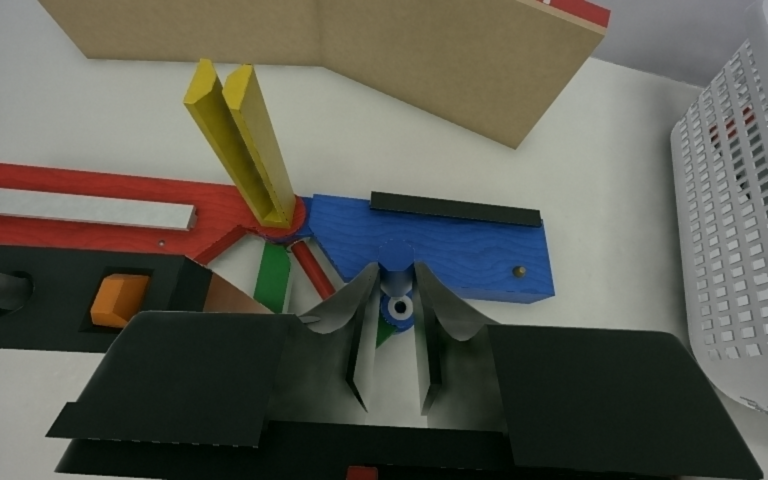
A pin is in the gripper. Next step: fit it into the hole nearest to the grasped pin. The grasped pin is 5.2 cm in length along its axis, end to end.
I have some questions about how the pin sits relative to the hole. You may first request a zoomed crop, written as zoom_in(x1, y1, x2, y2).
zoom_in(350, 250, 450, 350)
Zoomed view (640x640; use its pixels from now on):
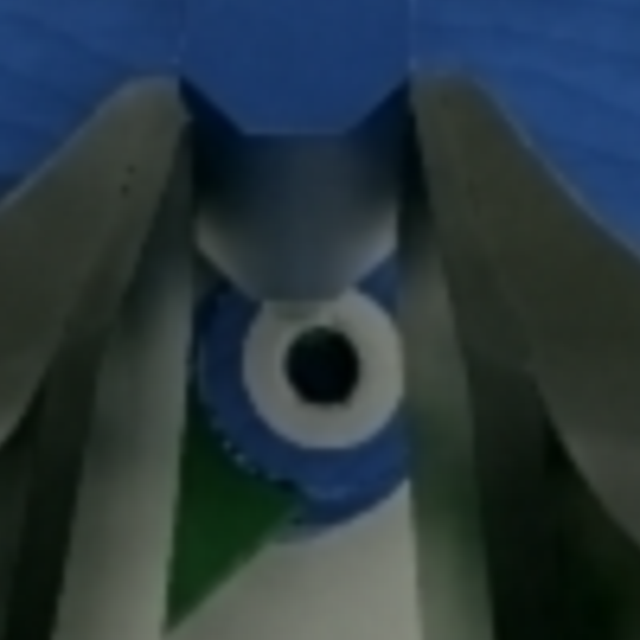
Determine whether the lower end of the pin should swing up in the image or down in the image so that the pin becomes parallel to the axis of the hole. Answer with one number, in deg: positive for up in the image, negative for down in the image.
10
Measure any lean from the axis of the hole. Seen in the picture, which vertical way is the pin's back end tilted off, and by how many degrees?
Up, 10°
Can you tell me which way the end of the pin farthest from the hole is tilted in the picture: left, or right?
Left
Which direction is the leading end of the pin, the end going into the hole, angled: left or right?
right
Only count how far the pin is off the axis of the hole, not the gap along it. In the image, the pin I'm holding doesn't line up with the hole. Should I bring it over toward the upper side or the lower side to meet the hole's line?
lower
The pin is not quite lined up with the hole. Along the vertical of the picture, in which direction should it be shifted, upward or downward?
Downward
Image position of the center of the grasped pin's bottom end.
[295, 312]
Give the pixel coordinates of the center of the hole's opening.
[324, 364]
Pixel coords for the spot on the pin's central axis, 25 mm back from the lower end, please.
[295, 198]
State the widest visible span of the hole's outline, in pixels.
90
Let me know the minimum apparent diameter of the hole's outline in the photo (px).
85
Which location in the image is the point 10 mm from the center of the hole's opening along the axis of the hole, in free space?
[341, 345]
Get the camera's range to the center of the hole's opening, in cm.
19.1 cm
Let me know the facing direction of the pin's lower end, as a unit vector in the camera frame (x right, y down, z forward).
[0.03, 0.54, 0.84]
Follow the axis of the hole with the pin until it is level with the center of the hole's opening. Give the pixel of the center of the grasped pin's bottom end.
[277, 336]
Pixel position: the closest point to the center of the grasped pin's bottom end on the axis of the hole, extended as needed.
[344, 342]
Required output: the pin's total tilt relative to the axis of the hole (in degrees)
13
